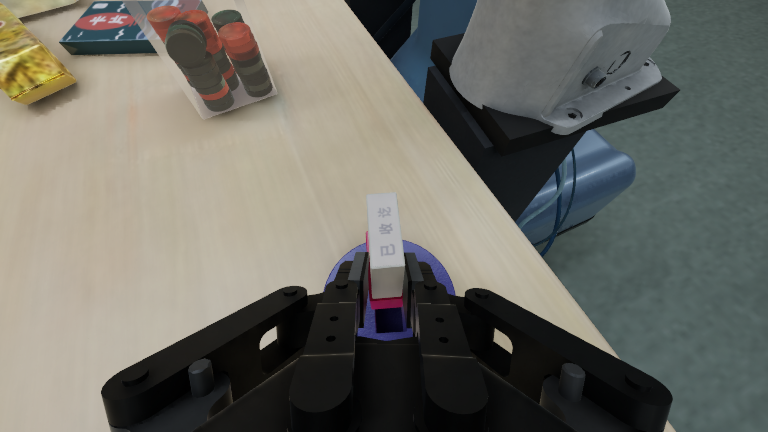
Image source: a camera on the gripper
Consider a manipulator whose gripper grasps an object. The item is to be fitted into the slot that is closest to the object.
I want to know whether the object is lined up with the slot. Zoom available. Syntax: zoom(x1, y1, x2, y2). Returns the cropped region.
zoom(280, 180, 480, 380)
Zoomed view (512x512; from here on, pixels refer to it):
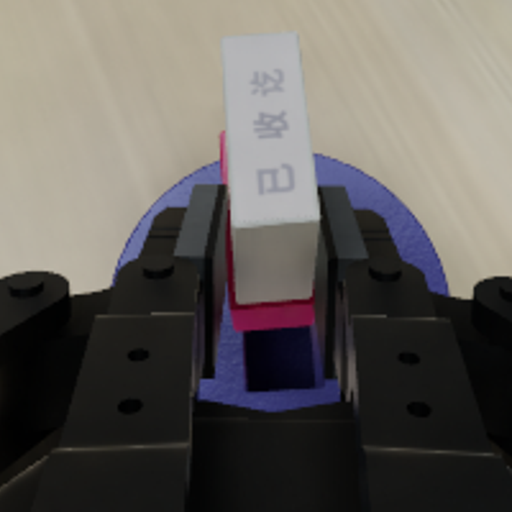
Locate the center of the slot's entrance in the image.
(279, 303)
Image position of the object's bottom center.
(266, 243)
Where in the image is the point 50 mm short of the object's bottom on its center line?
(267, 159)
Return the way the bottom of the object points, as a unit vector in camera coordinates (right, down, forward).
[0.00, 0.47, 0.89]
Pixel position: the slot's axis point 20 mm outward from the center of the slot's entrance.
(280, 280)
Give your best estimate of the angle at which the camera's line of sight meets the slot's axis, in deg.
14°
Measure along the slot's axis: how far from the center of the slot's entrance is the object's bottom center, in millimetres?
Hard to tell when looking along the axis: roughly 10 to 31 mm. A side view would settle it.
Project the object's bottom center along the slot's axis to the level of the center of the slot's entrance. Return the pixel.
(266, 263)
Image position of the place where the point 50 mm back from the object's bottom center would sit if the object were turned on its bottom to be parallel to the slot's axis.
(266, 150)
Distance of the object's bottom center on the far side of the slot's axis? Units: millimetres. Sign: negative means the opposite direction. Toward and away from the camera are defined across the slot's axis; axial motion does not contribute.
10
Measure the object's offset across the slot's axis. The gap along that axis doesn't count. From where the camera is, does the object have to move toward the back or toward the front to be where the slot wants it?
front
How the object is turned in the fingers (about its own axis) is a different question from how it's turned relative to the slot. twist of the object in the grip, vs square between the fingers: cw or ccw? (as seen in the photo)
ccw
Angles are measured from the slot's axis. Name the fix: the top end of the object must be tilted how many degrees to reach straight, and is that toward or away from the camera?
2 degrees away from the camera
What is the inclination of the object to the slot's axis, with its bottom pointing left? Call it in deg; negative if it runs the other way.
0
